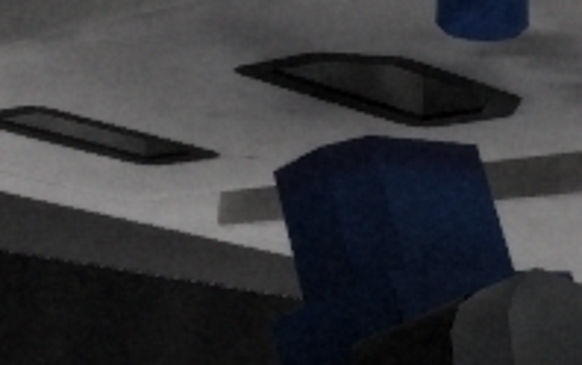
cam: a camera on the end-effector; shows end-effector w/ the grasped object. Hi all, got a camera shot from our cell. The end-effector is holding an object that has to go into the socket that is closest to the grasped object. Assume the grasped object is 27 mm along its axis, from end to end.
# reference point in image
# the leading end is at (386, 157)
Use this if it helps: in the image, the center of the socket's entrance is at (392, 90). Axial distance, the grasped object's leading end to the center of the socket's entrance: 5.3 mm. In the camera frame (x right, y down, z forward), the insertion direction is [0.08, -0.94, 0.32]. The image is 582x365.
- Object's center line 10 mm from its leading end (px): (421, 283)
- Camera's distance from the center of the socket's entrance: 13.5 cm
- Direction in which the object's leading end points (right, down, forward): [-0.20, -0.89, 0.42]
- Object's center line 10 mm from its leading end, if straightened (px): (382, 288)
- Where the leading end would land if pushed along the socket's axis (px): (389, 91)
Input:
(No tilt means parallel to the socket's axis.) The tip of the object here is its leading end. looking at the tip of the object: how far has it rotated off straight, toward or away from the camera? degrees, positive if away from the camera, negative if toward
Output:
+4°
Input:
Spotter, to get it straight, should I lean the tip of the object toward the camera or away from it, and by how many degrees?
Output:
Toward the camera, 4°
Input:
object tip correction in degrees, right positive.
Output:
17
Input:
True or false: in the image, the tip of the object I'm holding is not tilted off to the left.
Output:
False
